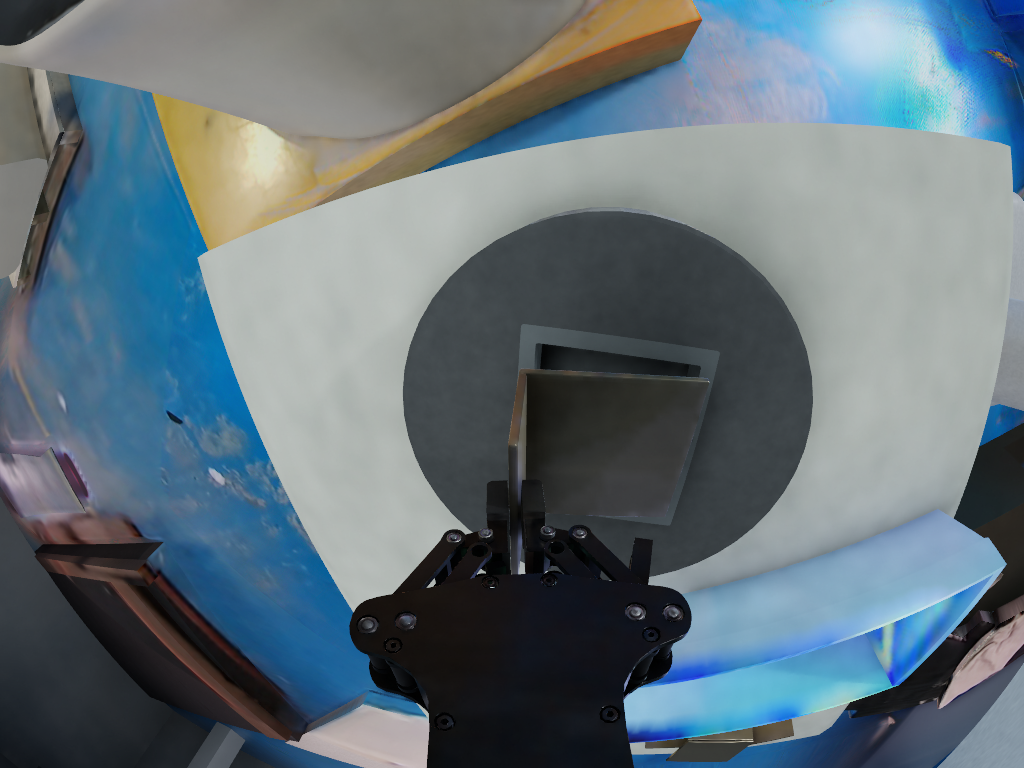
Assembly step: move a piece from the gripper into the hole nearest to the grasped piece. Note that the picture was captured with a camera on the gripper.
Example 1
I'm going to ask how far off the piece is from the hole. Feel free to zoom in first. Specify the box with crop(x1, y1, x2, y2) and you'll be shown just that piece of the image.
crop(390, 190, 850, 650)
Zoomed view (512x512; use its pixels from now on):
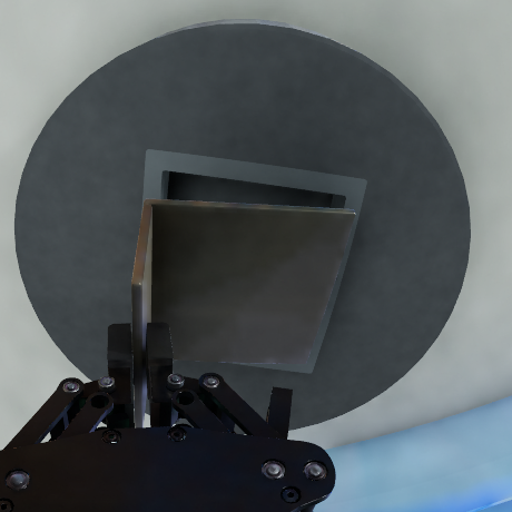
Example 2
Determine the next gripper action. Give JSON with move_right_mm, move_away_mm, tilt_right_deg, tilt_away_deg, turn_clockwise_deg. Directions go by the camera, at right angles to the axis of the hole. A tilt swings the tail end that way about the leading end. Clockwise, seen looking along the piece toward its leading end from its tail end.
{"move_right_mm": 0.2, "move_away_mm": 9.2, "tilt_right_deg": -6, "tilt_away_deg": -12, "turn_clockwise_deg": 2}
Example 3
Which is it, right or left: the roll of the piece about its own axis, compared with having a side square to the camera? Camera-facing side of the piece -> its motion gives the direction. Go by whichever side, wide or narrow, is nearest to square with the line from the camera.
Right
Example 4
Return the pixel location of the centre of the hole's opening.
[240, 274]
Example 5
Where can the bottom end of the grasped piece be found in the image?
[238, 291]
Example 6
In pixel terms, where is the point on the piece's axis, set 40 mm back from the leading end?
[243, 379]
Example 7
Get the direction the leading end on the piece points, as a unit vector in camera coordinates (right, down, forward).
[0.10, -0.59, 0.80]
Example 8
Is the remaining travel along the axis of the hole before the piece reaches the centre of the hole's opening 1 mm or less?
No
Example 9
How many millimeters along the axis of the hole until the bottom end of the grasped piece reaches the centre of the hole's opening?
28 mm
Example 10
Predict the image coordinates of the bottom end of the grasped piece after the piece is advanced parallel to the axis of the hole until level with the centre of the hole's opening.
[240, 255]
